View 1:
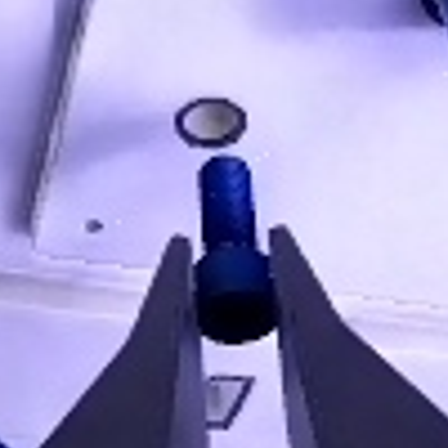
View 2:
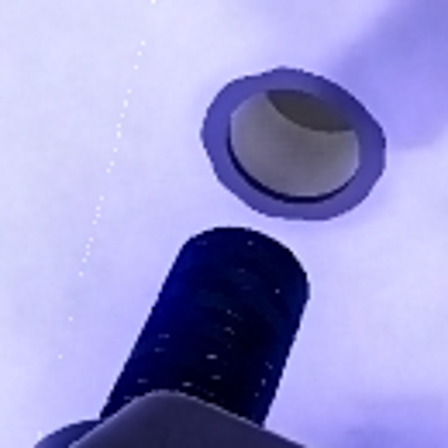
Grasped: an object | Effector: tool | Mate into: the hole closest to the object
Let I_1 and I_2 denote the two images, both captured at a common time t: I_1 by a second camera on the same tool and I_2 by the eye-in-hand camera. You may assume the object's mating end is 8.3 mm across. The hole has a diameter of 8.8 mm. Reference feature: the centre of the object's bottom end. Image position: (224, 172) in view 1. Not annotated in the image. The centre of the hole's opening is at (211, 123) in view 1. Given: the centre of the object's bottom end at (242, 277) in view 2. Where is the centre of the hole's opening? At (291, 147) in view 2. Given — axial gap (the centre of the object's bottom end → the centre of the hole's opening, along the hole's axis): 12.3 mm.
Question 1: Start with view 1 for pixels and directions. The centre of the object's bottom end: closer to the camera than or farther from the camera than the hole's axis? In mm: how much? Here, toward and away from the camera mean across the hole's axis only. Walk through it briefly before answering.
View 1: leading end at (224, 172), hole at (211, 123)
View 2: leading end at (242, 277), hole at (291, 147)
Let g be the gap along the axis, d the offset away from view 1's camera, and s the offset to the right in view 1
s ≈ 1.3 mm
In view 1 it looks 7.7 mm out along the axis: 0.69 g + 0.72 d = 7.7
In view 2 it looks 0.4 mm across the axis (right is positive): -0.92 d - 0.4 s = 0.4
Solving: g = 12.2 mm, d = -1.0 mm
Answer: closer, 1.0 mm
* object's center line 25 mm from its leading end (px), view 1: (237, 300)
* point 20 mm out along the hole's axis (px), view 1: (219, 215)
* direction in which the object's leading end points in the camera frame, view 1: [-0.05, -0.77, 0.64]
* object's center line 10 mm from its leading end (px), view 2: (196, 385)
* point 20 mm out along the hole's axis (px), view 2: (209, 334)
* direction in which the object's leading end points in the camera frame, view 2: [0.37, -0.52, 0.77]
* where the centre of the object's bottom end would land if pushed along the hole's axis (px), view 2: (289, 169)
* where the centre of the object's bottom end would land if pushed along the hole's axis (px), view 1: (219, 118)
